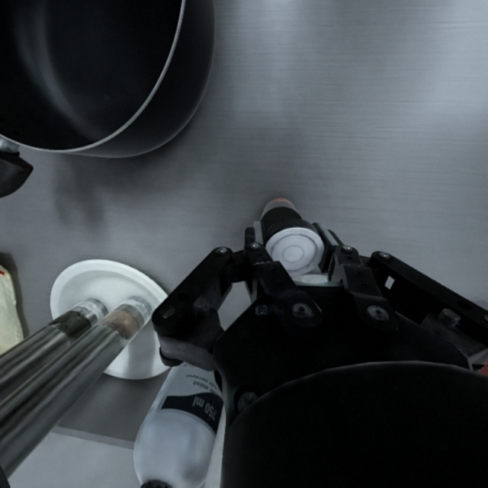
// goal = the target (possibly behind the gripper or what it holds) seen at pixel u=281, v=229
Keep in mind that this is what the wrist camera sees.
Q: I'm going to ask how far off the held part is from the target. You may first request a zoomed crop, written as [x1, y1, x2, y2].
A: [220, 180, 330, 290]
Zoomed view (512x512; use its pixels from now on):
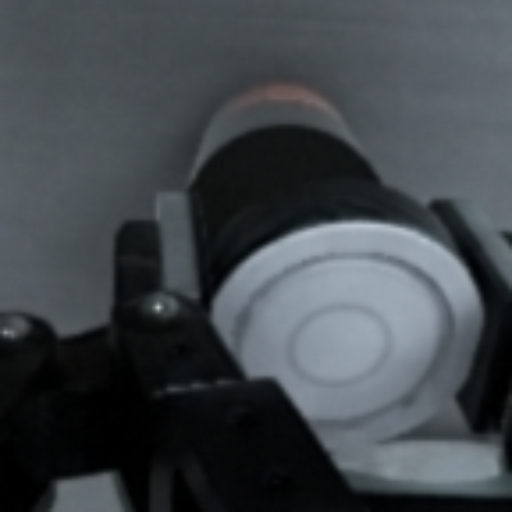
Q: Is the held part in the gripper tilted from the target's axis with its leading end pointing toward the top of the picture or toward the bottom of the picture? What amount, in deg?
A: 17° up
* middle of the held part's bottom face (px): (324, 296)
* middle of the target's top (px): (283, 229)
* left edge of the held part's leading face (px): (192, 299)
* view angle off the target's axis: 14°
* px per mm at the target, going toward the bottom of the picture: 5.1
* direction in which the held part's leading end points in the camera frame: [0.01, -0.57, 0.82]
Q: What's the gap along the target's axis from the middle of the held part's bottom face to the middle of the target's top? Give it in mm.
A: Unclear from nearly end-on: about 29 to 49 mm. A side view would help.
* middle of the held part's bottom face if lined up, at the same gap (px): (291, 292)
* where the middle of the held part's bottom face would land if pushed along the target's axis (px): (309, 232)
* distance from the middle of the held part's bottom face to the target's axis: 5.0 mm
